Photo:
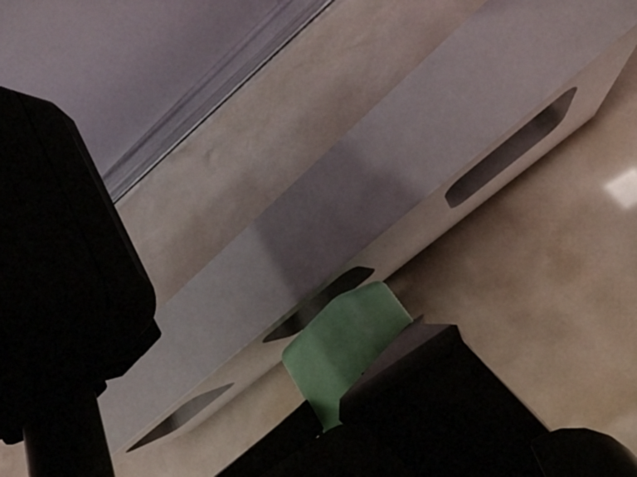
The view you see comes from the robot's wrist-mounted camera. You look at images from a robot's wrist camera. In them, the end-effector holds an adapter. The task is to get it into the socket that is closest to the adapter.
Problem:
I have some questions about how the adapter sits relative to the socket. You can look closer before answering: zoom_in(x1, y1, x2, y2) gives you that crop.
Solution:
zoom_in(190, 210, 440, 460)
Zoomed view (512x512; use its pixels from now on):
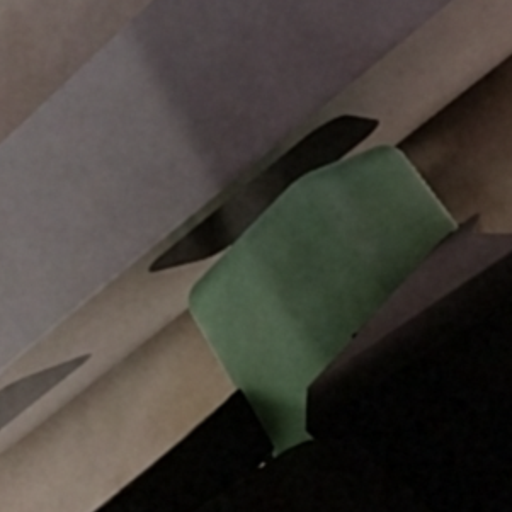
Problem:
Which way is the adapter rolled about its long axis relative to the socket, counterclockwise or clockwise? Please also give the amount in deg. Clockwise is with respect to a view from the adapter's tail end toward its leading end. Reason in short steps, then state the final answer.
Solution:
Across its leading end, its midline runs from [229, 241] to [330, 196]
Matched to the socket, that would run from [250, 223] to [311, 213]
So it's rolled about 24° counterclockwise
Answer: 24° counterclockwise
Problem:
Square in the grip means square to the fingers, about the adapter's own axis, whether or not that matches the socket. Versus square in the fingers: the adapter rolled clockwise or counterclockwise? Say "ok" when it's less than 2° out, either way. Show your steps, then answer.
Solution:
Across its leading end, its midline runs from [229, 241] to [330, 196]
Square in the fingers, that would run from [246, 225] to [314, 210]
So it's rolled about 20° counterclockwise
Answer: counterclockwise
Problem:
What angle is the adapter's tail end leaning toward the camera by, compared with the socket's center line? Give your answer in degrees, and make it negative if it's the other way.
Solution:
0
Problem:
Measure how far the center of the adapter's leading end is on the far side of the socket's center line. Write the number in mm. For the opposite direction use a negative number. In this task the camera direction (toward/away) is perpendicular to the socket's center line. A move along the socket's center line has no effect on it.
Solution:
-5.7
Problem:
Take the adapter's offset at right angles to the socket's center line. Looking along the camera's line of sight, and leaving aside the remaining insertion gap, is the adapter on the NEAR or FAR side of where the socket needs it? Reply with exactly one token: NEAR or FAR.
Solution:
NEAR
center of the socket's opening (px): [268, 194]
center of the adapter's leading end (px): [283, 217]
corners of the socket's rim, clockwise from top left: [133, 277], [334, 112], [387, 121], [218, 256]
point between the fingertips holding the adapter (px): [389, 330]
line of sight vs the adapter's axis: 80°
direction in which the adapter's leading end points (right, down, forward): [-0.54, -0.76, 0.36]
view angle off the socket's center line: 78°
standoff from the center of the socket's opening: 5.9 mm
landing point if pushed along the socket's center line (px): [264, 188]
